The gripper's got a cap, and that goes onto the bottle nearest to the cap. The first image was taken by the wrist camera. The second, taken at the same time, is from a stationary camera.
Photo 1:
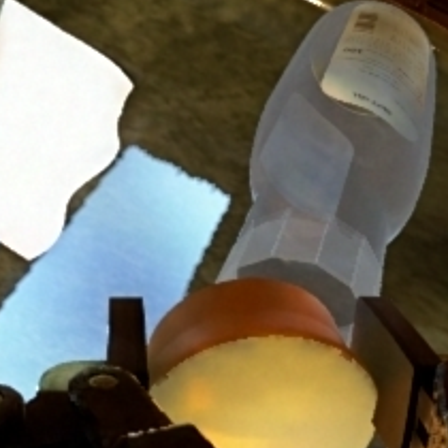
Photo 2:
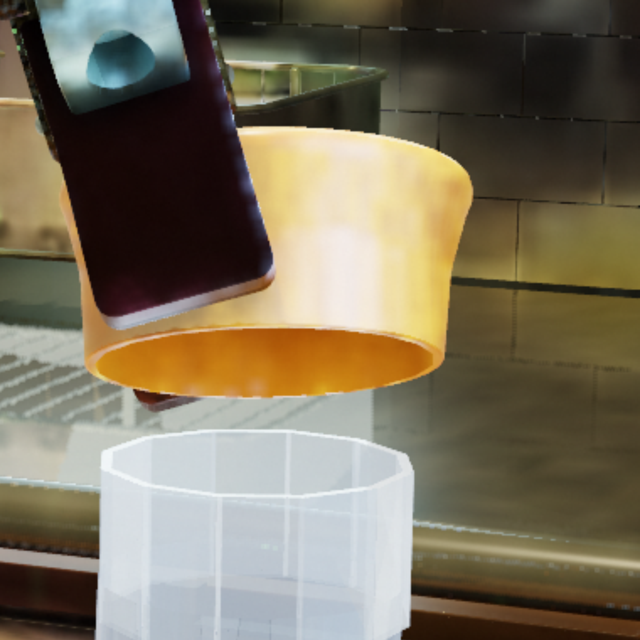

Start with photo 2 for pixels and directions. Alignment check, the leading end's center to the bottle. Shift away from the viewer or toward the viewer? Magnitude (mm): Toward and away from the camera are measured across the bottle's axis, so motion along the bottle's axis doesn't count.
away, 7.7 mm
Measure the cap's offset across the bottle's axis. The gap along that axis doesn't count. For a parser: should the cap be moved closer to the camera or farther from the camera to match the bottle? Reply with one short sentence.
It should be moved farther from the camera.
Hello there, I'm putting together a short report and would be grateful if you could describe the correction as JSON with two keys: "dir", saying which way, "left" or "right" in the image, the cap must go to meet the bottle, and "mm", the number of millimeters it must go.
{"dir": "left", "mm": 1.2}
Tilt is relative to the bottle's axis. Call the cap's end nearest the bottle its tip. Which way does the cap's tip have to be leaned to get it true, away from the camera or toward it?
Away
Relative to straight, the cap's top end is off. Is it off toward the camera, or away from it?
away
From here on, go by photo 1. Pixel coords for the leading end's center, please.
[243, 357]
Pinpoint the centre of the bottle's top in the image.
[290, 322]
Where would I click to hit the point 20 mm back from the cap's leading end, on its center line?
[255, 419]
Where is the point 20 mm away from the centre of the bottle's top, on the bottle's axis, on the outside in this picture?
[270, 378]
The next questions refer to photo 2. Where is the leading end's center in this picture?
[264, 364]
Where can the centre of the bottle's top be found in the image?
[253, 461]
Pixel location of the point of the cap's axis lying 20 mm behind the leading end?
[261, 210]
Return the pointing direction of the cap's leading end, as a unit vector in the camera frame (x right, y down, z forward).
[0.01, 0.98, -0.19]
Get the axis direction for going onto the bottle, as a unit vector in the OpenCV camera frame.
[-0.01, 0.98, 0.20]
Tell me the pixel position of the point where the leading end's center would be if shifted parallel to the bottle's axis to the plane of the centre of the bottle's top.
[262, 474]
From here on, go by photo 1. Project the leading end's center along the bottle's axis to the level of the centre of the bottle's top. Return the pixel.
[258, 319]
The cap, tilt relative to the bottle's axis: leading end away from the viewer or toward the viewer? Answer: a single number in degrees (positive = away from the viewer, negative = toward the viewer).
7
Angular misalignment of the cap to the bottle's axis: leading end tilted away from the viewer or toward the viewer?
away
